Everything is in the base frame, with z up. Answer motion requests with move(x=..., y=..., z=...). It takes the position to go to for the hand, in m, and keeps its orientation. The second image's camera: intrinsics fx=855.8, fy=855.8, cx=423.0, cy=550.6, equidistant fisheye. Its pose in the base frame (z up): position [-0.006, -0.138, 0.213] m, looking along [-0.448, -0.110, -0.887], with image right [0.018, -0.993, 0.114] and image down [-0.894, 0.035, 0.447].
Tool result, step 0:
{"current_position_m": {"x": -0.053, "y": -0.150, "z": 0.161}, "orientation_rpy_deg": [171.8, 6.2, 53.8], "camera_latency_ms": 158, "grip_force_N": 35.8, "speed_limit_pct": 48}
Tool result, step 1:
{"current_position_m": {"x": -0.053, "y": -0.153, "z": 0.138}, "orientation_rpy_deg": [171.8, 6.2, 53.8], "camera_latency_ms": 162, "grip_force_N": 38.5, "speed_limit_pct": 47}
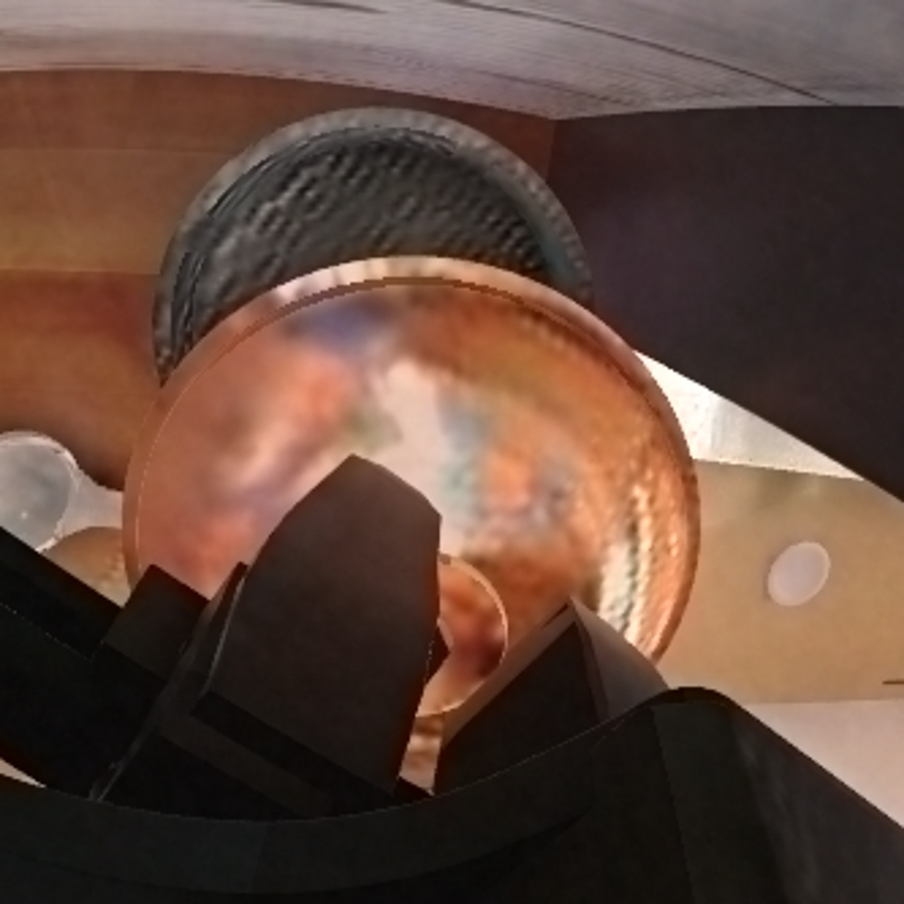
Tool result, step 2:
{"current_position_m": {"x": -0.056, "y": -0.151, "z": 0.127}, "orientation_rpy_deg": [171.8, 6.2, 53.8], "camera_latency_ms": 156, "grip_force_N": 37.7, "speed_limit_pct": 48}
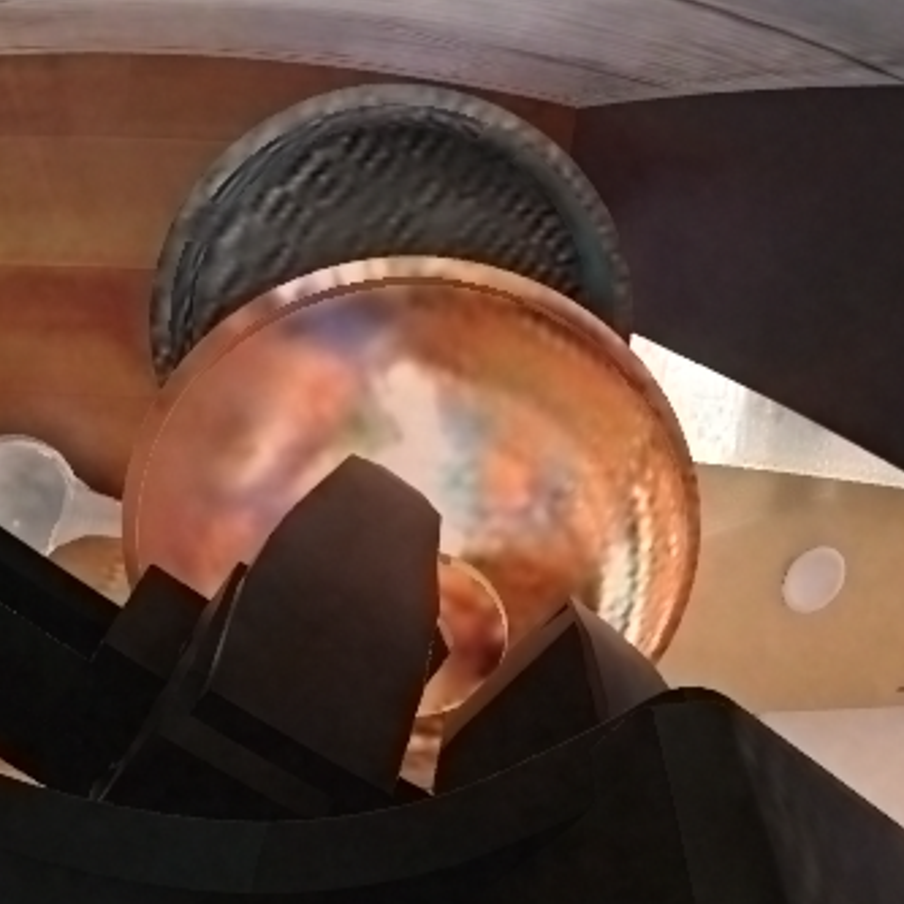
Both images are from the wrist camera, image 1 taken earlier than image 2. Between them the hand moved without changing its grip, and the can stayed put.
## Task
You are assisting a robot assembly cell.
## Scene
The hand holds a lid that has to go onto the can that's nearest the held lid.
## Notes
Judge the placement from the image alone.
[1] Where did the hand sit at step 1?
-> {"x": -0.053, "y": -0.153, "z": 0.138}
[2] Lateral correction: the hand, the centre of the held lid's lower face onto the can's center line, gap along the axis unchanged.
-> move(x=-0.025, y=-0.149, z=0.127)
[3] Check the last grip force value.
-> 37.7 N
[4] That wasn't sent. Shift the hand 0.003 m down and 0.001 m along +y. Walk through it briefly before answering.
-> Now at {"x": -0.056, "y": -0.151, "z": 0.127}
Move by {"x": 0.000, "y": 0.001, "z": -0.003}
x: -0.056 + 0.000 = -0.056
y: -0.151 + 0.001 = -0.150
z: 0.127 - 0.003 = 0.124
So: move(x=-0.056, y=-0.150, z=0.124)
